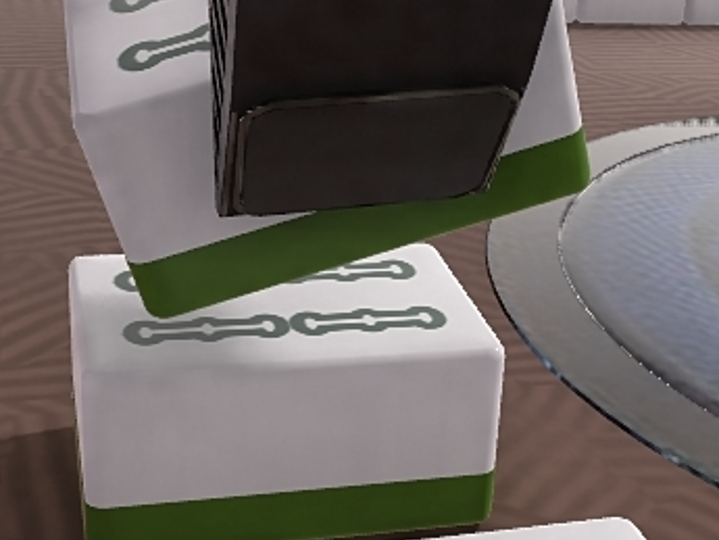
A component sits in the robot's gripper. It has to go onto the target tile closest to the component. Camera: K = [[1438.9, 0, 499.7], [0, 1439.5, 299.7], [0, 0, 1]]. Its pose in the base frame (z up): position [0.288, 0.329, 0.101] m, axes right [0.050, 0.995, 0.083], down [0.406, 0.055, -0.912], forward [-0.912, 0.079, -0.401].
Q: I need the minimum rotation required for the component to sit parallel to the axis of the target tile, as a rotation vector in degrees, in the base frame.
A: [-15, -12, 0]
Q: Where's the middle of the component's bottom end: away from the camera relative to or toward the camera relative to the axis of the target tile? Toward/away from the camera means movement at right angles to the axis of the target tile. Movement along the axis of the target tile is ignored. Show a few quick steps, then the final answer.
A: Bottom at (347, 181), target tile at (279, 298)
Gap along the axis ≈ 18.3 mm
Pushed straight on, it lands at (341, 323)
Its miss has a component of 23.4 px toward the camera
Scale that way ≈ 3.37 px/mm
Offset = 23.4 / 3.37 = 6.9 mm
Answer: toward
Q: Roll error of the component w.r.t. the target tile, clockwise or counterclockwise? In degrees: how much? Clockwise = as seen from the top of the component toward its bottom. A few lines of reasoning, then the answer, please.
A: Across its bottom, its midline runs from (139, 243) to (549, 120)
Matched to the target tile, that would run from (139, 247) to (547, 117)
So it's rolled about 2° clockwise
Answer: clockwise, 2°
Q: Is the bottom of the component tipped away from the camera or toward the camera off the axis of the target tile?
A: away
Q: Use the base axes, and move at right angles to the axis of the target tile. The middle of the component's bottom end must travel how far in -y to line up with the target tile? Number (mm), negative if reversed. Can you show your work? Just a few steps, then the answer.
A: Move right ≈ -7.7 mm, along [-0.06, 1.00, 0.00]
Move away from the camera ≈ 6.9 mm, along [-1.00, -0.06, 0.00]
y: -7.7 × 1.0 + 6.9 × -0.06 = -8.1 mm
Answer: 8.1
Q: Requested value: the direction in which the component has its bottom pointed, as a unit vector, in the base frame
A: [-0.21, 0.26, -0.94]
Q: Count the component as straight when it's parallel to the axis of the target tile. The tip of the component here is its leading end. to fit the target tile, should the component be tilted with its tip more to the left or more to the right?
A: left
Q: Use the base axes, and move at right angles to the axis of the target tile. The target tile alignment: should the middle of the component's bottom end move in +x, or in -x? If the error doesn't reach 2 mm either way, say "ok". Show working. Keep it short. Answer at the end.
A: Move right ≈ -7.7 mm, along [-0.06, 1.00, 0.00]
Move away from the camera ≈ 6.9 mm, along [-1.00, -0.06, 0.00]
x: -7.7 × -0.06 + 6.9 × -1.0 = -6.4 mm
Answer: -x
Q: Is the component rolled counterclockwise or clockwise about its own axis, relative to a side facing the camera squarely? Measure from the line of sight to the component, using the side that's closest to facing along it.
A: counterclockwise
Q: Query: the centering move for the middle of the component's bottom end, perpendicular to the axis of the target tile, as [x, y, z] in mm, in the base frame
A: [-6.5, -8.1, 0.0]
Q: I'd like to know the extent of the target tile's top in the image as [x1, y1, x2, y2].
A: [66, 238, 512, 376]
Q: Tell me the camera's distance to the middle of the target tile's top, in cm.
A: 18.2 cm
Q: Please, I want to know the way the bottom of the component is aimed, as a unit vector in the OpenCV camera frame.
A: [0.17, 0.79, 0.59]
